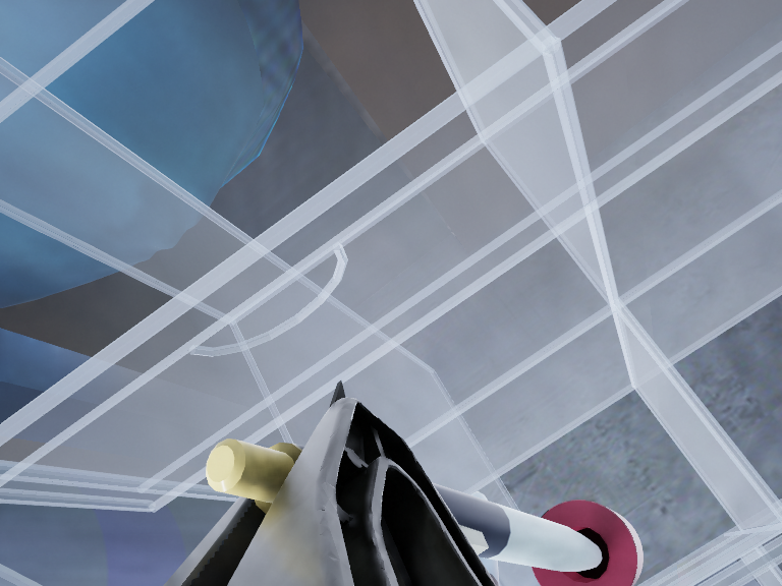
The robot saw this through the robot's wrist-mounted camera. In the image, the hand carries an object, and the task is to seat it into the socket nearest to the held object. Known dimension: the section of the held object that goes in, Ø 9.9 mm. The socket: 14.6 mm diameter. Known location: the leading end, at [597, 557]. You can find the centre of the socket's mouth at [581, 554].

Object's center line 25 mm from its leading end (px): [566, 549]
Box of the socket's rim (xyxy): [555, 526, 609, 582]

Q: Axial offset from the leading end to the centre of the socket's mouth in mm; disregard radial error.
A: Can't tell exactly from nearly end-on: about 0 to 20 mm. A side view would settle it.
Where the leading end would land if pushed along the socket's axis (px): [597, 557]

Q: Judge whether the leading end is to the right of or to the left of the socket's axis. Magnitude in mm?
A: 4.1 mm right

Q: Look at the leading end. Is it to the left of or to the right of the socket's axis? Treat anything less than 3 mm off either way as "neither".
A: Right

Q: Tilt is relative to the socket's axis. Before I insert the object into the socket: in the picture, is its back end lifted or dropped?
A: Lifted

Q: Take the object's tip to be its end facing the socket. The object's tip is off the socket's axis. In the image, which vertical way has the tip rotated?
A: Down
